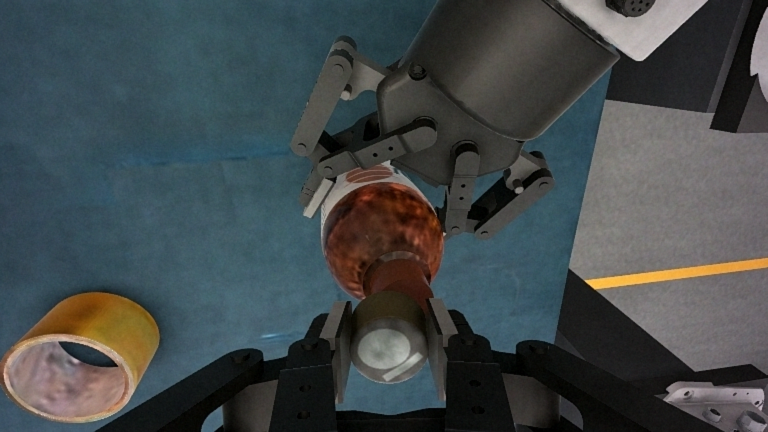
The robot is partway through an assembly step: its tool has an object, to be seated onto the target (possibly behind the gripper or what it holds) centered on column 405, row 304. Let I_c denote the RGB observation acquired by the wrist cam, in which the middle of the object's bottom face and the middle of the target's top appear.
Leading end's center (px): (388, 323)
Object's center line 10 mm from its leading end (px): (388, 339)
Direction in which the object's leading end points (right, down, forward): [-0.01, -0.31, 0.95]
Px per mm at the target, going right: 2.4
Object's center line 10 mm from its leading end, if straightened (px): (392, 340)
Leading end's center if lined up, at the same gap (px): (407, 310)
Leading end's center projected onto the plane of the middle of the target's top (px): (386, 317)
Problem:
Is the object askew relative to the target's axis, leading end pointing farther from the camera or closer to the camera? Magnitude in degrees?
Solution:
7° farther
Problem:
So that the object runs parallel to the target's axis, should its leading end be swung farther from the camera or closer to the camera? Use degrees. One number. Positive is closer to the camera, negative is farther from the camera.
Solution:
7
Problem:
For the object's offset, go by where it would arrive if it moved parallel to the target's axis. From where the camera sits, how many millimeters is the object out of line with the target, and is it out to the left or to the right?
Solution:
9.1 mm, to the left
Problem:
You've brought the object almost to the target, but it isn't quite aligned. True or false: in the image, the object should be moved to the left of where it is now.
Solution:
False
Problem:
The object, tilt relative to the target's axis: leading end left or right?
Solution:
Right
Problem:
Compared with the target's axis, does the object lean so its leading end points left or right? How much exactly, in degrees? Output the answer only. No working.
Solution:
7° right
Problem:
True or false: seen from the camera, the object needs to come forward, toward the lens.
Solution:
True
